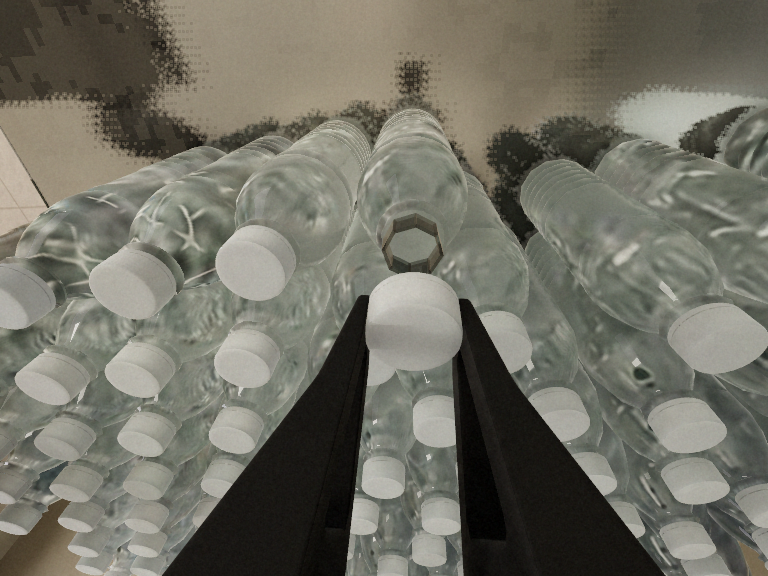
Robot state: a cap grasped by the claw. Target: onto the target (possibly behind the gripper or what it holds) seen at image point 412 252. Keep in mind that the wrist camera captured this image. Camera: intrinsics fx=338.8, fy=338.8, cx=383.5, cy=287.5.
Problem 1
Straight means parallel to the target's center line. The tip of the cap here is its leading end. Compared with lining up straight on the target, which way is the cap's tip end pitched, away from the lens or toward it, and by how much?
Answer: Toward the lens, 5°

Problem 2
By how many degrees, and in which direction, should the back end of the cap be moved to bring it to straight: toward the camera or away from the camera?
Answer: 5°, toward the camera

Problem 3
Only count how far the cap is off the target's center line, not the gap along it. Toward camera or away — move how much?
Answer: 5.3 mm toward the camera.

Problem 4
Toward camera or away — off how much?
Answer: 5.3 mm away from the camera.

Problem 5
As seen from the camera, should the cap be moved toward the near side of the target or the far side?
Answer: near
